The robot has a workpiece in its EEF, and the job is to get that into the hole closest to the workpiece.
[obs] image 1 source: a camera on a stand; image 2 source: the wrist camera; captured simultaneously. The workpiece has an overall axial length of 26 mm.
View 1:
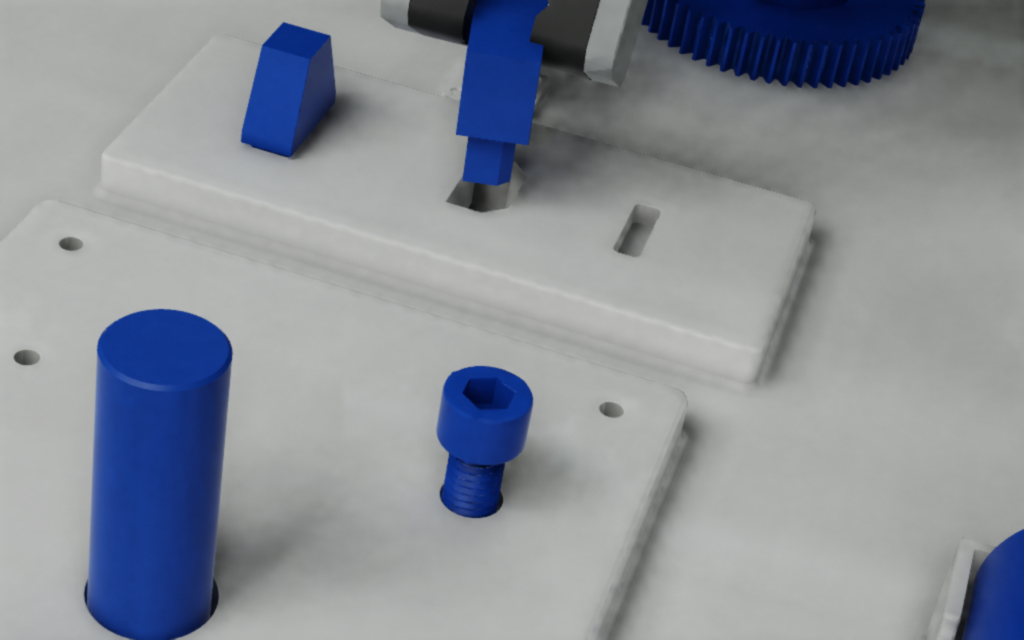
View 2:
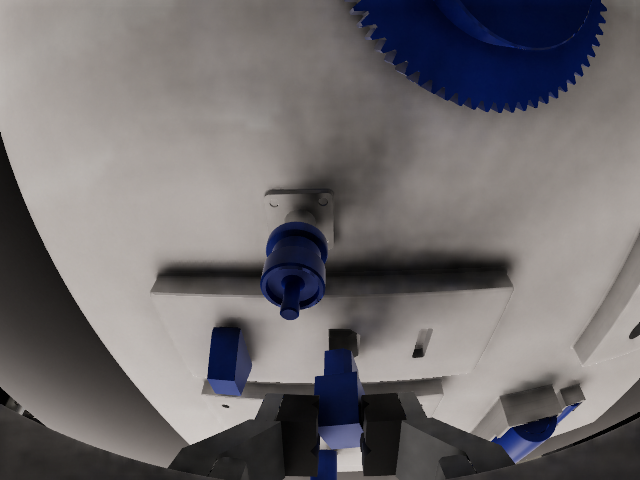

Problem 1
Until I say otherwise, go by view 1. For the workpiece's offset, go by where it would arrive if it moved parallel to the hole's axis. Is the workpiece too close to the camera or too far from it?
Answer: Too close

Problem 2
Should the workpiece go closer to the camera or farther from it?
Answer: Farther

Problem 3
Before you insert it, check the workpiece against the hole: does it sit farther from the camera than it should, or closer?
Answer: Closer
